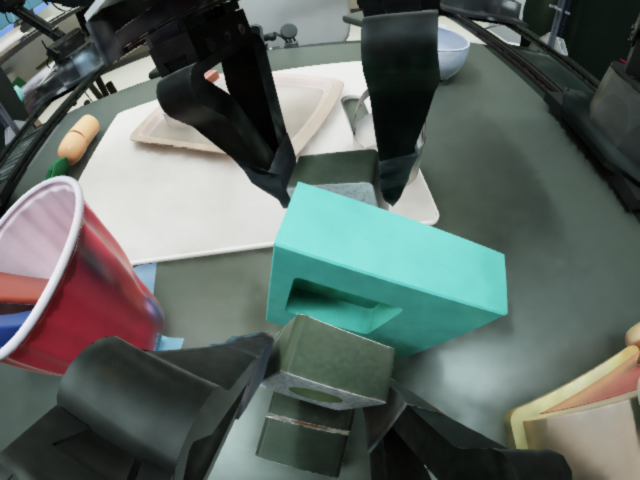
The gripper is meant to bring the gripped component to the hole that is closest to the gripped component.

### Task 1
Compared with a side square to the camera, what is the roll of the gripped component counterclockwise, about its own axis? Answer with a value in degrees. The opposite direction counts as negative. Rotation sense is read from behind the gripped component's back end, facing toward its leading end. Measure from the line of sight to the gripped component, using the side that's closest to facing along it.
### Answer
-20
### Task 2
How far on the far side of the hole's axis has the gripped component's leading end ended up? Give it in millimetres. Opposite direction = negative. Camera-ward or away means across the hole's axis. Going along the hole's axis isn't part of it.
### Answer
0.0
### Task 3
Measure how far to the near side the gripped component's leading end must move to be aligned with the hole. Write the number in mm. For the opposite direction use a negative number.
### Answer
0.0
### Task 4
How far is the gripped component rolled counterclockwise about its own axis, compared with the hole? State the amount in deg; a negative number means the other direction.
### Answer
-10
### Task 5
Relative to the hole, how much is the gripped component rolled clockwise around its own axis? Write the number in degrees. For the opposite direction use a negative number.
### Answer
10
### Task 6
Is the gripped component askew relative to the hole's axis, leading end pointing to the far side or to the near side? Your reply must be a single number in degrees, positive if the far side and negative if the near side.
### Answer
7
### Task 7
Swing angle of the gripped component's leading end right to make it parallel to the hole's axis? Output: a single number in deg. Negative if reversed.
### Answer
0
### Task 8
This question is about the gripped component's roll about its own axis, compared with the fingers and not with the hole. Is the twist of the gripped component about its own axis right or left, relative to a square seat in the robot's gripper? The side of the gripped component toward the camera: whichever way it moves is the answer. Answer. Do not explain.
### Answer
right
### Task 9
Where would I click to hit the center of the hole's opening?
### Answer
(337,311)
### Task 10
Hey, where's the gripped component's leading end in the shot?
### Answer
(328,342)
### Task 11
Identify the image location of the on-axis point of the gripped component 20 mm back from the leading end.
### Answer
(315,392)
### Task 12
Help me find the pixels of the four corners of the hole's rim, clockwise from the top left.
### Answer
(294,276), (405,309), (367,334), (284,310)
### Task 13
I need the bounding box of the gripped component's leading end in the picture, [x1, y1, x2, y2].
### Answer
[270, 308, 397, 365]
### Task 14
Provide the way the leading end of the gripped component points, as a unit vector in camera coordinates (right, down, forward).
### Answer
[0.23, -0.74, 0.63]
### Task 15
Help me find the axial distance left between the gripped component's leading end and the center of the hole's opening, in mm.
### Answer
13.3 mm
